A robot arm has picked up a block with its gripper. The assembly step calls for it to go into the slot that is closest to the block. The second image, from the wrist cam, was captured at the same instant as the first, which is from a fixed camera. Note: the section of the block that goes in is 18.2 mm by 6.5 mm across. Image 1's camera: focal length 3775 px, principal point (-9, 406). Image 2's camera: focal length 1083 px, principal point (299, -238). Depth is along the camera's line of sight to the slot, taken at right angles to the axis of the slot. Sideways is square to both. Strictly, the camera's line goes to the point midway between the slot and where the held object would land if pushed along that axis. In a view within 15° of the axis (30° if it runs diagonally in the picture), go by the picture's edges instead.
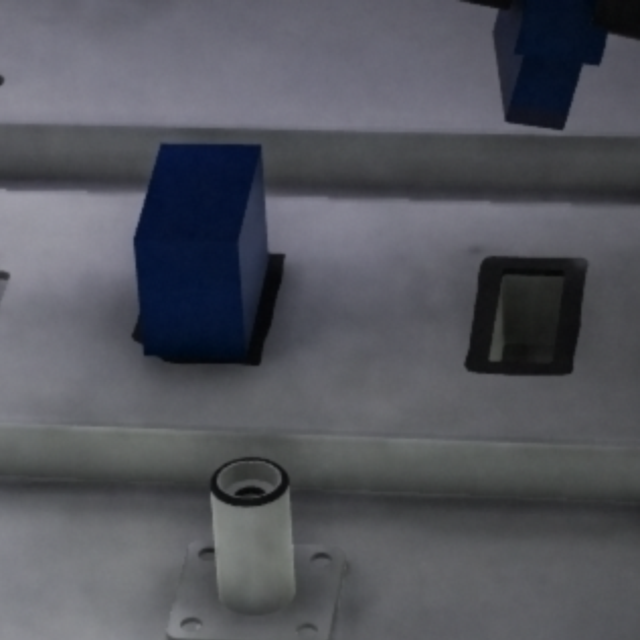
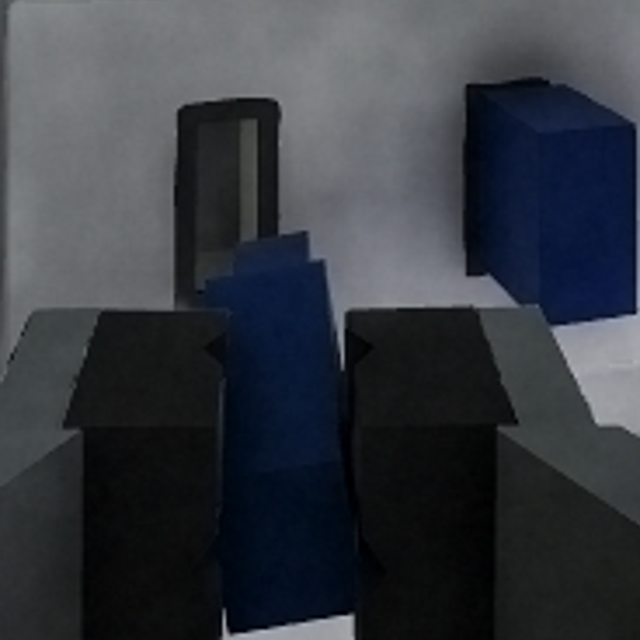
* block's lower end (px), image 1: (527, 80)
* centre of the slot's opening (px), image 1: (526, 314)
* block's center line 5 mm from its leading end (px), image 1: (538, 42)
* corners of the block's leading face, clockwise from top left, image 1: (492, 31), (549, 39), (563, 130), (505, 122)
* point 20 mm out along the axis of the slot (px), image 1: (524, 166)
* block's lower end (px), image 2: (288, 341)
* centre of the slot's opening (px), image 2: (227, 205)
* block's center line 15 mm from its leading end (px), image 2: (286, 444)
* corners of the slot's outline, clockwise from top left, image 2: (196, 123), (260, 118), (258, 287), (195, 294)
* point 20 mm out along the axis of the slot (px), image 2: (265, 284)
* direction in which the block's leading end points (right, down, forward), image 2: [0.00, 0.03, 1.00]
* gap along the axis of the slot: 31 mm
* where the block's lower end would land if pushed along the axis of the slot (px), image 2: (223, 205)
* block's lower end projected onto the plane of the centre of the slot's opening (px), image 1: (531, 315)

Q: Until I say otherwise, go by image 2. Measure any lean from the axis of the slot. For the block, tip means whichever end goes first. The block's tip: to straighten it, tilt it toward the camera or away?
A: Toward, by 7.0°.

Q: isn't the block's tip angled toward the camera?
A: no

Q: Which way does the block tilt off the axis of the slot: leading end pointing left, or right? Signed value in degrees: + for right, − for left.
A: 12.6

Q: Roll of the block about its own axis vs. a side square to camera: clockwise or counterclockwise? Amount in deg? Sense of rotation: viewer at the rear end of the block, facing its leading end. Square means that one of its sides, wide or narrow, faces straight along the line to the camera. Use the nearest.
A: 10.4° counterclockwise

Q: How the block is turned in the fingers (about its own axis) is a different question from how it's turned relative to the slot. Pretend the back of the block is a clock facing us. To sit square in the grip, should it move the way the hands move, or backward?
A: It should move the way the hands move, 9.7°.

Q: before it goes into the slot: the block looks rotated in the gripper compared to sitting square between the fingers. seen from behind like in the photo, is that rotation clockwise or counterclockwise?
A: counterclockwise

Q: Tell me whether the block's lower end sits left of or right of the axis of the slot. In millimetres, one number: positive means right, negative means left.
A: 0

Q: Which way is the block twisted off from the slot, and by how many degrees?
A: Counterclockwise, 9.7°
